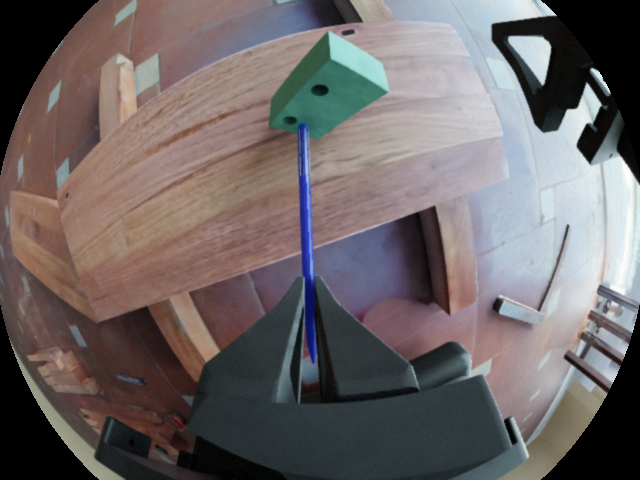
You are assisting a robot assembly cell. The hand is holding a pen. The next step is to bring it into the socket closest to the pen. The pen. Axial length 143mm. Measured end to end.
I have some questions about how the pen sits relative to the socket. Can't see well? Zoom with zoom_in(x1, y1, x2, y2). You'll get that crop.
zoom_in(260, 90, 360, 190)
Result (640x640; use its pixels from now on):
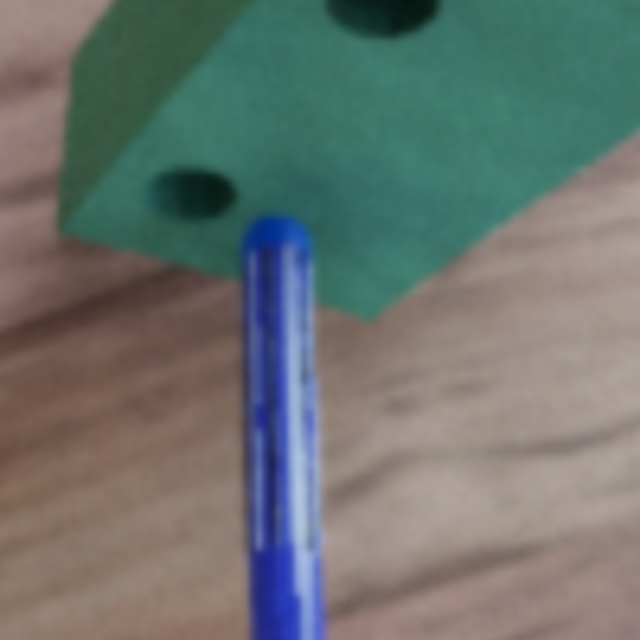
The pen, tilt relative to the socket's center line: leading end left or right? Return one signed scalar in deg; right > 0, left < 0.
-1
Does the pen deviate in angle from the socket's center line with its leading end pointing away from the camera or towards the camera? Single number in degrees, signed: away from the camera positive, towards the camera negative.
+2
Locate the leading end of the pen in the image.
[274, 228]
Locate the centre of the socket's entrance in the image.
[189, 195]
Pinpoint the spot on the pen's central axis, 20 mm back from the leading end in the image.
[279, 397]
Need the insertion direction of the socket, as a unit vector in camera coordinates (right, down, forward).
[-0.02, -1.00, 0.08]
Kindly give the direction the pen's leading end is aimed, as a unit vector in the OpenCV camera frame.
[-0.05, -0.99, 0.12]
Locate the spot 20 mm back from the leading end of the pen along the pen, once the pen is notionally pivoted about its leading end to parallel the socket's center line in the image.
[273, 401]
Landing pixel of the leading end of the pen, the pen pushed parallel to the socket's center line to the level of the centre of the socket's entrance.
[275, 208]
